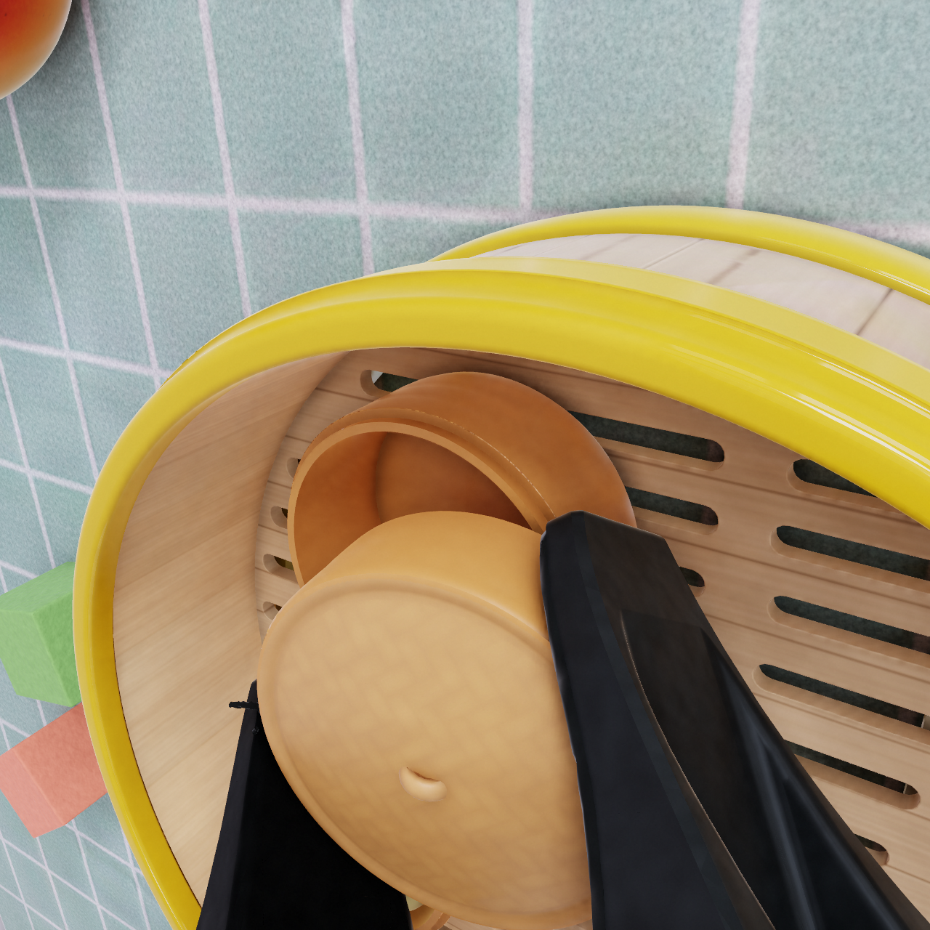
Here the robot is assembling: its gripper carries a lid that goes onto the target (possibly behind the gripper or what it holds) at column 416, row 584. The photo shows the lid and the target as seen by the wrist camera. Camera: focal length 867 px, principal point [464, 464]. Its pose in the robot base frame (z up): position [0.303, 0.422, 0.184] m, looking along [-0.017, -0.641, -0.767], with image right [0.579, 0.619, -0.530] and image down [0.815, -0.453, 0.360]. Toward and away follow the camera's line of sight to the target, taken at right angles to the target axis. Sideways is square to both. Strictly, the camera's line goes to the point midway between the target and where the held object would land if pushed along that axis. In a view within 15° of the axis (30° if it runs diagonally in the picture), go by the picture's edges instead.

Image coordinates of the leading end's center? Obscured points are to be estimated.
[486, 687]
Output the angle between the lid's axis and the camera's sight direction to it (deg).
45 degrees
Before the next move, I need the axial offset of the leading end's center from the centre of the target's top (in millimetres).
7.9 mm
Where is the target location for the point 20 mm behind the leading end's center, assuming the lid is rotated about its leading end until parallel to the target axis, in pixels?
[412, 767]
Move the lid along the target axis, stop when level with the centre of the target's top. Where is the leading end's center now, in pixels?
[510, 660]
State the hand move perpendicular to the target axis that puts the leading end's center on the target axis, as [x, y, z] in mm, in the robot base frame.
[-18.8, -7.9, 0.0]
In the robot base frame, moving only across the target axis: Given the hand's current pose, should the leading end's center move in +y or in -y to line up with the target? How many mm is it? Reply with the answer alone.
-y, 7.9 mm
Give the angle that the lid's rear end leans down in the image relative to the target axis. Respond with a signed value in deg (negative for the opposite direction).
+6
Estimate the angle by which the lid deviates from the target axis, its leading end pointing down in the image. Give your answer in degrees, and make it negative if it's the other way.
-6
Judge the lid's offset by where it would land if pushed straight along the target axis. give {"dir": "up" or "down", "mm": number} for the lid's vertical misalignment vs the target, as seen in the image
{"dir": "down", "mm": 19.9}
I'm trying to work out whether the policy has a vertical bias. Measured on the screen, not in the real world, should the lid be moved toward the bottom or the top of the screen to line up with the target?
Top
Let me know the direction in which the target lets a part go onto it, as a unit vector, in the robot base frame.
[0.00, 0.00, -1.00]
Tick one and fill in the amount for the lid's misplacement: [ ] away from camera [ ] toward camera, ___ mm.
Toward camera, 4.5 mm
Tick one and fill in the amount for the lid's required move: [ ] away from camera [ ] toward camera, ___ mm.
Away from camera, 4.5 mm
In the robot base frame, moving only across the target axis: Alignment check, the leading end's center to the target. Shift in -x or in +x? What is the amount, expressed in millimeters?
-x, 18.8 mm
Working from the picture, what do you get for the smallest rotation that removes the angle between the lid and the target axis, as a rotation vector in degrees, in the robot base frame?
[5, -5, 0]
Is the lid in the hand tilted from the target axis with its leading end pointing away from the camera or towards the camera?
Away
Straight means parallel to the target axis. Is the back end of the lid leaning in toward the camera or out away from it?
toward
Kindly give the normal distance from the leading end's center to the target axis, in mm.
20.4 mm
